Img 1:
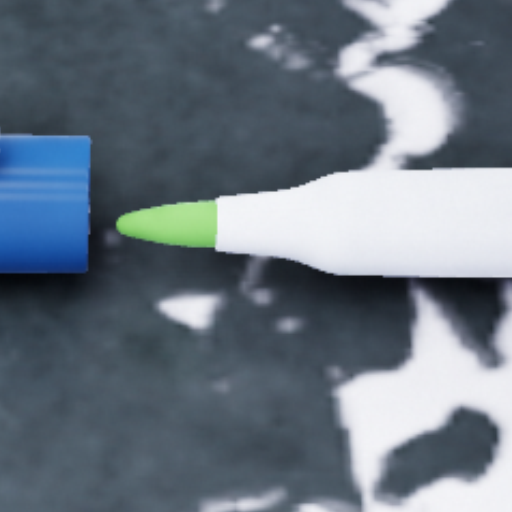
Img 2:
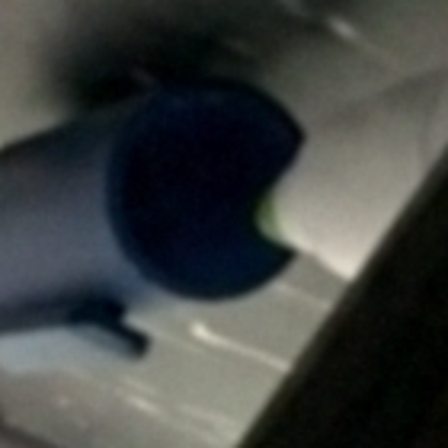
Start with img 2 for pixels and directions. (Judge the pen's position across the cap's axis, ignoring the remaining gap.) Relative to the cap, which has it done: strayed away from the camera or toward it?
away
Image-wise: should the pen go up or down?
Up
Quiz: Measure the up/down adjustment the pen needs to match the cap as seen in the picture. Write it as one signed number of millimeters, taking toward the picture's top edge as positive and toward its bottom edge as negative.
+2 mm
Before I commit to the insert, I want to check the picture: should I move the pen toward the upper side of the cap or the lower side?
Move it toward the upper side in the picture.
